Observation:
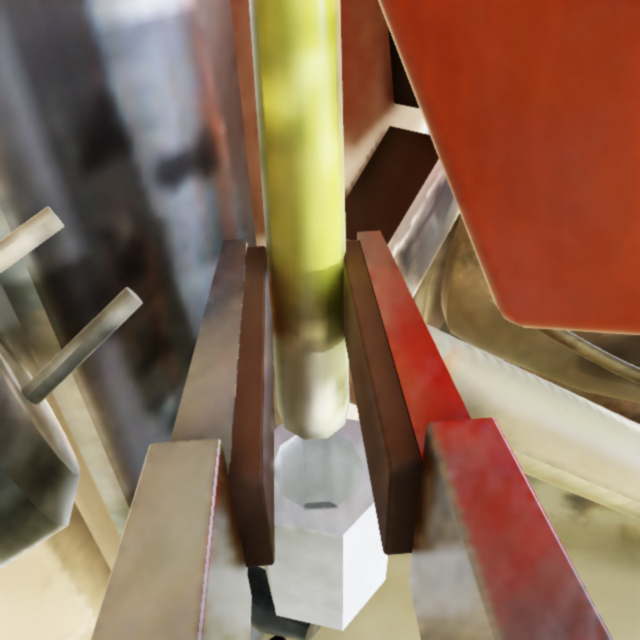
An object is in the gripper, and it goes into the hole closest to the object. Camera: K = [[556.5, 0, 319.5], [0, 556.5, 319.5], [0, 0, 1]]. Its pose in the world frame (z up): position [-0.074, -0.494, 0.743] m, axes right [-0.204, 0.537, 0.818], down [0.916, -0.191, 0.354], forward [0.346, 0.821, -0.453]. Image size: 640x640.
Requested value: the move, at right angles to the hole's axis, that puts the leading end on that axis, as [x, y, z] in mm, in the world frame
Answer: [0.8, -2.0, 2.0]

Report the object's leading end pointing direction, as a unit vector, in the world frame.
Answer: [0.90, 0.43, -0.03]

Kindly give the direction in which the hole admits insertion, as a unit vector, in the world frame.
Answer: [0.92, 0.39, 0.00]

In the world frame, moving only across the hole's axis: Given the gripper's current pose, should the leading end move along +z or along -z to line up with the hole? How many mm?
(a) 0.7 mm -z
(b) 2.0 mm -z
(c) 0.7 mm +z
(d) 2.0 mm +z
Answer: d

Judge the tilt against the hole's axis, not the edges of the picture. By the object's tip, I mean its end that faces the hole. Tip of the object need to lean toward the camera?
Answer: Yes

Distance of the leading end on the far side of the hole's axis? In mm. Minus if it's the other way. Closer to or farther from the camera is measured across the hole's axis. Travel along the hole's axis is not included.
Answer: +2.9

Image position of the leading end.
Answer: x=313, y=407

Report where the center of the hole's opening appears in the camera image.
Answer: x=317, y=466

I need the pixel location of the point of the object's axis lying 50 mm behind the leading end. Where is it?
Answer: x=303, y=181

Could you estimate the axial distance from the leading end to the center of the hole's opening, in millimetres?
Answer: 15.7 mm

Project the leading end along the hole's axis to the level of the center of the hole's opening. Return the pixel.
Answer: x=315, y=455

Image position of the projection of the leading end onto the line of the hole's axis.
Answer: x=315, y=419

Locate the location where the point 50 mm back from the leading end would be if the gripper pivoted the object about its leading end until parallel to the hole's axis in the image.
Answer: x=302, y=173
